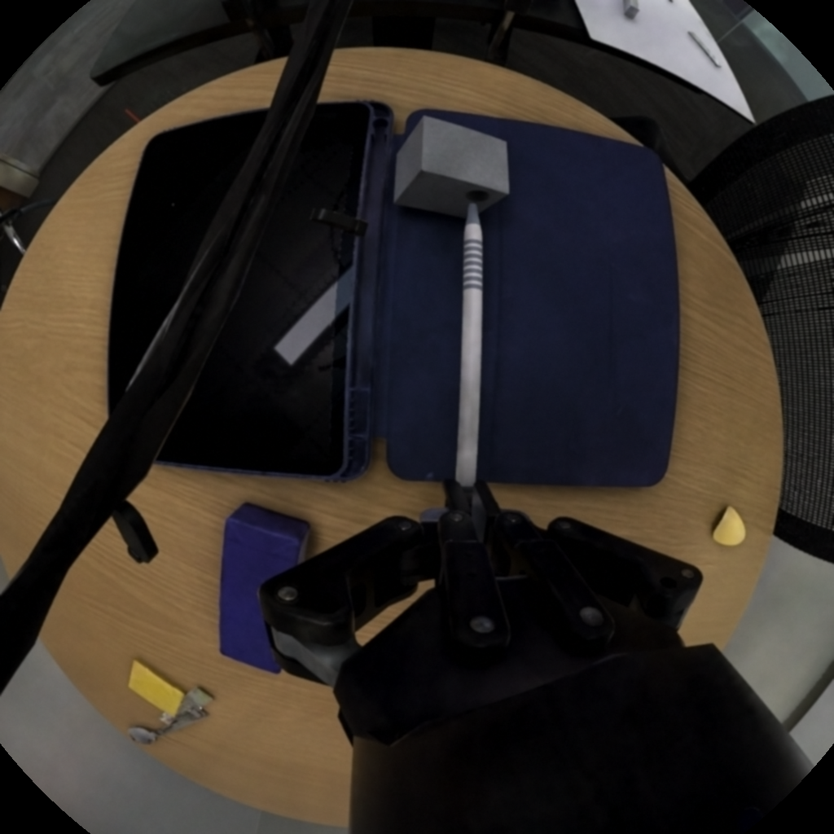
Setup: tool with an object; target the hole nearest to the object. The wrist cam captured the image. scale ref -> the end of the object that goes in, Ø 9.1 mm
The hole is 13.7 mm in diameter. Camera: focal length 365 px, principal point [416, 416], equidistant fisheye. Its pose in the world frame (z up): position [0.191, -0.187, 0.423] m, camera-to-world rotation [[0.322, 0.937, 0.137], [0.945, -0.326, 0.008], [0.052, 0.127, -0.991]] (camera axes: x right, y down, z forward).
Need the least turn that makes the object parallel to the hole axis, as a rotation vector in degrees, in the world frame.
[3, 8, 1]
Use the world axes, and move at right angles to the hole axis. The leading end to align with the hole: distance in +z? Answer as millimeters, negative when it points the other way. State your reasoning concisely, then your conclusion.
Move right ≈ 2.6 mm, along [0.35, 0.92, 0.20]
Move away from the camera ≈ 4.6 mm, along [0.07, 0.19, -0.98]
z: 2.6 × 0.2 + 4.6 × -0.98 = -4.0 mm
=> -4.0
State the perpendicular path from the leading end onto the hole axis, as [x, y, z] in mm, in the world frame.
[1.2, 3.2, -4.0]
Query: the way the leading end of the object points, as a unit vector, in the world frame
[-0.92, 0.37, -0.14]
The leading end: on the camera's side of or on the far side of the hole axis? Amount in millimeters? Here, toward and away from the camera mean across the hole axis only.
camera's side, 4.6 mm
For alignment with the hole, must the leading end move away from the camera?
yes
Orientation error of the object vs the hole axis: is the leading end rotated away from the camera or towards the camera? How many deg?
away, 8°
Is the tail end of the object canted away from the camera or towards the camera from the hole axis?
towards
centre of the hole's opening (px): [477, 196]
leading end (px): [472, 204]
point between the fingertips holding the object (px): [462, 498]
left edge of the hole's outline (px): [464, 195]
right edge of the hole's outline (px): [490, 196]
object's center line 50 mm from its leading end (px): [472, 290]
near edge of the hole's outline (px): [477, 190]
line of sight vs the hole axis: 62°
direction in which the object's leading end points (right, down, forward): [0.05, -1.00, 0.02]
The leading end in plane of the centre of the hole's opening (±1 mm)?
no
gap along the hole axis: 7.6 mm
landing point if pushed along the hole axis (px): [472, 192]
